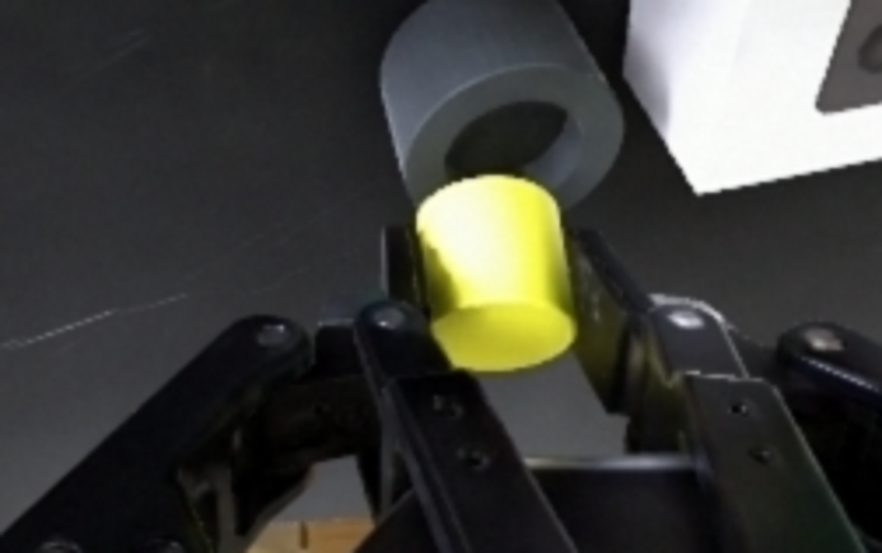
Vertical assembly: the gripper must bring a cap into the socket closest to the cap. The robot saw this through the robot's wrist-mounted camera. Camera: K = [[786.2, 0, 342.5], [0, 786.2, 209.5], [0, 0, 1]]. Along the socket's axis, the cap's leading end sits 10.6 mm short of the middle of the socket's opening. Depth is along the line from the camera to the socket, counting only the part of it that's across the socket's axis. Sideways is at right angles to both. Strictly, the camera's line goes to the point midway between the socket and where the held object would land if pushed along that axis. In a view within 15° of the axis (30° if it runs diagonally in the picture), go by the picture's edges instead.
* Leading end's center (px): (486, 219)
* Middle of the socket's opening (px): (513, 158)
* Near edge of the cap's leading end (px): (468, 178)
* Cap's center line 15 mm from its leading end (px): (492, 278)
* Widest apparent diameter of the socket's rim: 146 px
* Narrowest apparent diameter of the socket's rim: 100 px
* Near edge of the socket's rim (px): (496, 107)
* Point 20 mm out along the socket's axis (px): (540, 223)
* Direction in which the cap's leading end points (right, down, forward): [0.02, -0.80, 0.60]
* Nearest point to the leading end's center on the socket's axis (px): (527, 191)
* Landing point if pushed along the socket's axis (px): (474, 186)
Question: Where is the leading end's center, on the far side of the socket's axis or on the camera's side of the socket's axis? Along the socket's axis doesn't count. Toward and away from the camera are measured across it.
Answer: Far side
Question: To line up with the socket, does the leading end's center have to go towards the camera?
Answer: Yes
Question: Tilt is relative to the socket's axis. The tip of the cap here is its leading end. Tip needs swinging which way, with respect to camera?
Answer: Away from the camera.
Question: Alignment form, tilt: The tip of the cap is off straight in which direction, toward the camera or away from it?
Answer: The tip is off straight by 4.5° toward the camera.
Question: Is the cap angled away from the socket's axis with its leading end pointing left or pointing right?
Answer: Right
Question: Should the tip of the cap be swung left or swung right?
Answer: It should be swung left.
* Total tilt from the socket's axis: 11.2 degrees
